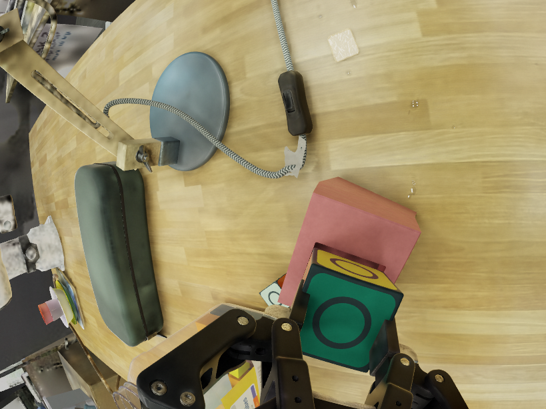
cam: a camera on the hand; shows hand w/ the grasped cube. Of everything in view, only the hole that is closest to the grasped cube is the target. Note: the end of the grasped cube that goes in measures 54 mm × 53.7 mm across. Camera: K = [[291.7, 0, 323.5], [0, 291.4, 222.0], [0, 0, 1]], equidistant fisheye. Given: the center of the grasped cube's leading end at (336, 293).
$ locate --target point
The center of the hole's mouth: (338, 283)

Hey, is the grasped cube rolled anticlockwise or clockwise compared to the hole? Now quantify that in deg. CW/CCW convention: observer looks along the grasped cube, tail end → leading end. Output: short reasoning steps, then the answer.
Across its leading end, its midline runs from (301, 281) to (370, 304)
Matched to the hole, that would run from (301, 281) to (371, 304)
So it's rolled about 1° clockwise
=> 1 degree clockwise

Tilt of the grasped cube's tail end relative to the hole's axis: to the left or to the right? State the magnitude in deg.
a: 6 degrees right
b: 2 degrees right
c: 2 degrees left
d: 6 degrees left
a

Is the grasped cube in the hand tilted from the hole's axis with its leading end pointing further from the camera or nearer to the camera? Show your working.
Leading end at (336, 293)
50 mm back along its center line: (341, 320)
If it were straight, that would be at (329, 342)
The difference has a component of 20.4 px nearer to the camera
At about 1.24 px/mm, that's 20.4 / 1.24 = 16.5 mm
Its tail end leans asin(16.5 / 50) = 19° that way, so its leading end points further from the camera
=> Further

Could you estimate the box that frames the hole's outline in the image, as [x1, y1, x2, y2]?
[295, 241, 386, 319]

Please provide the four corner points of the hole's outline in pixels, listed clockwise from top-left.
(315, 241), (386, 266), (358, 319), (295, 298)

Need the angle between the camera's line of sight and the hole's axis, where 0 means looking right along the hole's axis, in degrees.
34

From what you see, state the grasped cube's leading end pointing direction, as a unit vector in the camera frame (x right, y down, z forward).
[-0.01, -0.06, 1.00]

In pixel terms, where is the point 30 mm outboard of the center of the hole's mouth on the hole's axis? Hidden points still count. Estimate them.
(335, 308)

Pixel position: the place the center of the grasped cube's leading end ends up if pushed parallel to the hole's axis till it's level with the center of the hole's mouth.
(338, 283)
